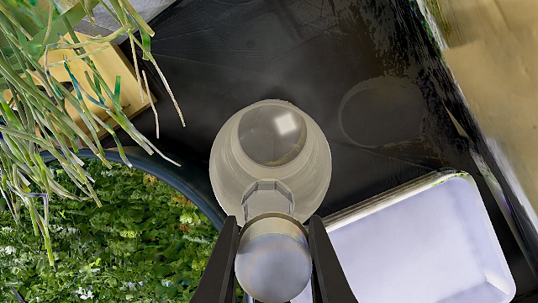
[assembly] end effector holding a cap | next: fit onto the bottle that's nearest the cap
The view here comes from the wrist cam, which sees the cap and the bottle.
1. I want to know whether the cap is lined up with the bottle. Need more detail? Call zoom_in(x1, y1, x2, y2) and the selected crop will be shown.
zoom_in(170, 143, 330, 303)
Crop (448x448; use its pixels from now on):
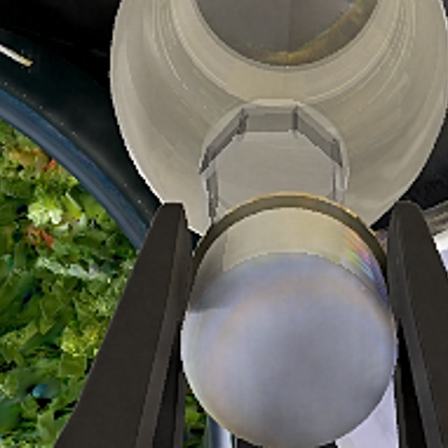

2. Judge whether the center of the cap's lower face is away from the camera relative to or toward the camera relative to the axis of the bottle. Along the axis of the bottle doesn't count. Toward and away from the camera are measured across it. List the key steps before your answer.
Leading end at x=289, y=292, bottle at x=272, y=201
Gap along the axis ≈ 9.0 mm
Pushed straight on, it lands at x=289, y=265
Its miss has a component of 63.1 px away from the camera
Scale that way ≈ 5.64 px/mm
Offset = 63.1 / 5.64 = 11.2 mm
So: away

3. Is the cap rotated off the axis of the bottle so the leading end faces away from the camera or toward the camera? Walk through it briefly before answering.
Leading end at x=289, y=292
10 mm back along its center line: x=289, y=324
If it were straight, that would be at x=289, y=328
The difference has a component of 3.9 px toward the camera
At about 6.33 px/mm, that's 3.9 / 6.33 = 0.6 mm
Its back end leans asin(0.6 / 10) = 3° that way, so its leading end points away from the camera
So: away

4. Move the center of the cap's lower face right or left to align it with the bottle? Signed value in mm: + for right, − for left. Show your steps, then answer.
Leading end at x=289, y=292, bottle at x=272, y=201
Gap along the axis ≈ 9.0 mm
Pushed straight on, it lands at x=289, y=265
Its miss has a component of 19.8 px right
Scale that way ≈ 6.02 px/mm
Offset = 19.8 / 6.02 = 3.3 mm
So: -3.3
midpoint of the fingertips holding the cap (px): x=288, y=219
